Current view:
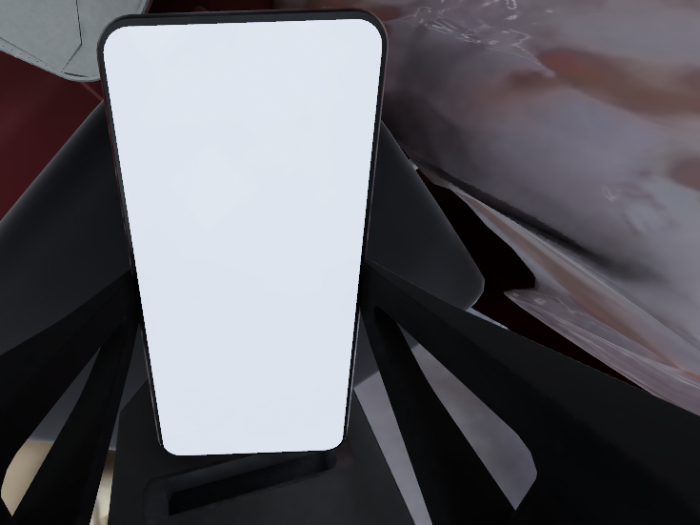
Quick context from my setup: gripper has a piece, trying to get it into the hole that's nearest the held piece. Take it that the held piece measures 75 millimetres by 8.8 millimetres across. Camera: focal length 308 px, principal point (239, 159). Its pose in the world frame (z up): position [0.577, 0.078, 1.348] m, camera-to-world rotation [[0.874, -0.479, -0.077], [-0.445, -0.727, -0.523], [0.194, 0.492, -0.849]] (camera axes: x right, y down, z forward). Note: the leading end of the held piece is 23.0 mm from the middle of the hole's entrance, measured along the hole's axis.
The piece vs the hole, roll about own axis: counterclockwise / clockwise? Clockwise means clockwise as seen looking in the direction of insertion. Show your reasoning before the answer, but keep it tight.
Across its leading end, its midline runs from (173, 448) to (332, 442)
Matched to the hole, that would run from (172, 465) to (326, 426)
So it's rolled about 10° clockwise
Final answer: clockwise
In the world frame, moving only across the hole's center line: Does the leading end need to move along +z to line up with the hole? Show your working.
Move right ≈ 0.0 mm, along [0.88, -0.44, 0.19]
Move toward the bottom of the picture ≈ 2.4 mm, along [-0.17, 0.09, 0.98]
z: 0.0 × 0.19 + 2.4 × 0.98 = 2.4 mm
Final answer: yes
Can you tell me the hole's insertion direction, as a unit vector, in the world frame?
[-0.45, -0.89, 0.00]
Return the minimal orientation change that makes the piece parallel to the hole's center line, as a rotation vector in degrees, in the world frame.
[11, -6, 1]
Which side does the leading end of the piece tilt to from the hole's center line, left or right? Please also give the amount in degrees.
1° right
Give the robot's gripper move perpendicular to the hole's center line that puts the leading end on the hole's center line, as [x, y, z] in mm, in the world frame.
[-0.4, 0.2, 2.4]
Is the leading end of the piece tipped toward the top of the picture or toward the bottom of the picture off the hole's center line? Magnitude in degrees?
13° down
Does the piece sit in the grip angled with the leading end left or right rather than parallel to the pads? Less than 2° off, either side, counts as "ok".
ok
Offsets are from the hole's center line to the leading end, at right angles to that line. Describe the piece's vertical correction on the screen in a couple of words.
Move it down
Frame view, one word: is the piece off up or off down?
up
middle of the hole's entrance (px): (252, 472)
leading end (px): (252, 445)
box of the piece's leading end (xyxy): [171, 431, 335, 460]
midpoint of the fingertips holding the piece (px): (248, 278)
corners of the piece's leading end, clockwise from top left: (175, 436), (329, 431), (335, 453), (171, 460)
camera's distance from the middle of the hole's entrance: 19.5 cm
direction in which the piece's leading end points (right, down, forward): [0.03, 0.95, 0.30]
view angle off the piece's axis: 30°
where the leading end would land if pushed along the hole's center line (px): (252, 465)
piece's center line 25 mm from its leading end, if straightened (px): (253, 418)
